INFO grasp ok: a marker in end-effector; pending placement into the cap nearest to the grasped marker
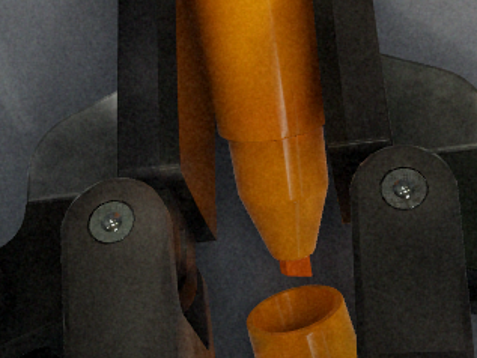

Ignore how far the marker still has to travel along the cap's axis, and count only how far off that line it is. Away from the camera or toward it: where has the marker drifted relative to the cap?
Away from it
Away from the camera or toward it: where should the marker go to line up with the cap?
Toward it
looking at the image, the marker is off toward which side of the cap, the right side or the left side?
the right side
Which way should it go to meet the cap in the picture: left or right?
Left
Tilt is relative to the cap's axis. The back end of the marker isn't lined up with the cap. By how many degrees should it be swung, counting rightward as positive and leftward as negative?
-7°
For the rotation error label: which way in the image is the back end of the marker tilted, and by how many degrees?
Right, 7°
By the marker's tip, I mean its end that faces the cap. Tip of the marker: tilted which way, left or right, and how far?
7° to the left
